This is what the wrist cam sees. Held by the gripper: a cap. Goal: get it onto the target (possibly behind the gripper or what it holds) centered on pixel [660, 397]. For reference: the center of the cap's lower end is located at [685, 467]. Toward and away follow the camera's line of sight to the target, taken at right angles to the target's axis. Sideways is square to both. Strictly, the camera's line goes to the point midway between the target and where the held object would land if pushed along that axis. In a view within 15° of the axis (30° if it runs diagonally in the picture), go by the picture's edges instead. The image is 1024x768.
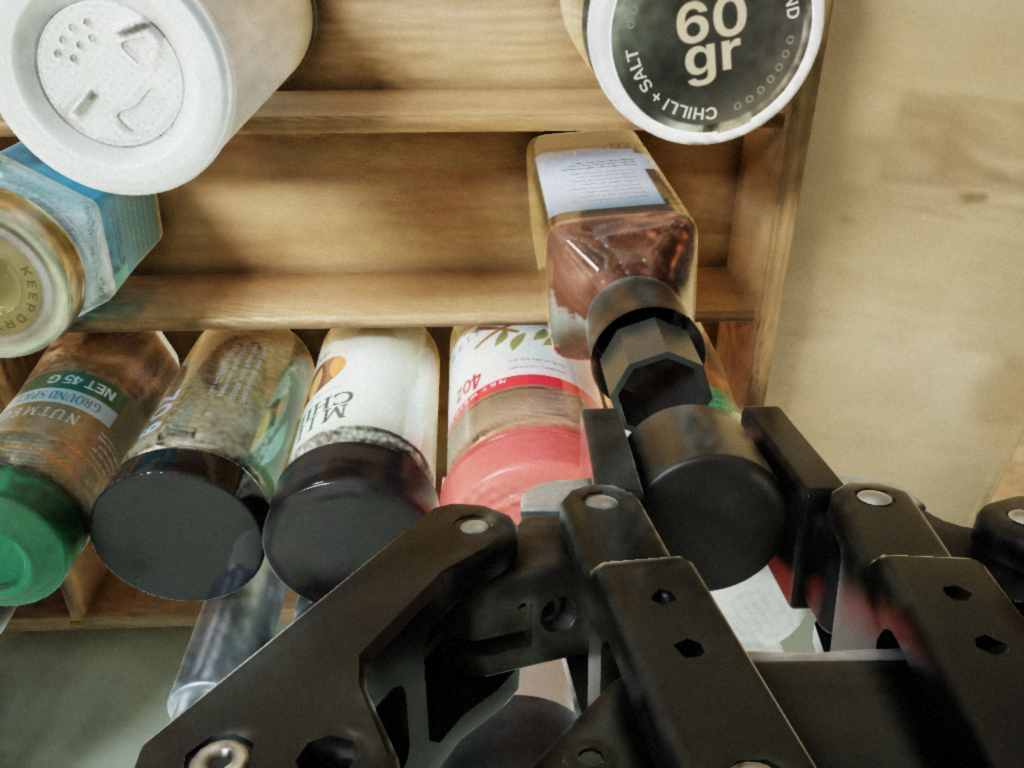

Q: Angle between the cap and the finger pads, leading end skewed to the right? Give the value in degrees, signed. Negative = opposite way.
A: 0
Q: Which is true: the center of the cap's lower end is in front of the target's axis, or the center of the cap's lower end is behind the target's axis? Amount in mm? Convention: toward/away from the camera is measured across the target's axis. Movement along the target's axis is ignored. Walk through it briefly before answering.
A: Leading end at [685, 467], target at [660, 397]
Gap along the axis ≈ 22.1 mm
Pushed straight on, it lands at [662, 404]
Its miss has a component of 7.4 px away from the viewer
Scale that way ≈ 4.0 px/mm
Offset = 7.4 / 4.0 = 1.8 mm
Answer: 1.8 mm behind
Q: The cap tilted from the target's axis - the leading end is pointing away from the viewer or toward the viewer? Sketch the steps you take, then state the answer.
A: If it were straight, the cap would be seen about 38° from end-on
It's seen about 32° from end-on
Its rear end leans 38 - 32 = 6° toward the viewer, so its leading end points away from the viewer
Answer: away
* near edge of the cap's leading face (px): [663, 409]
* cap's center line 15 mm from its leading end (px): [702, 510]
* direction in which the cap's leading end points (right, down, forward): [-0.01, -0.40, 0.92]
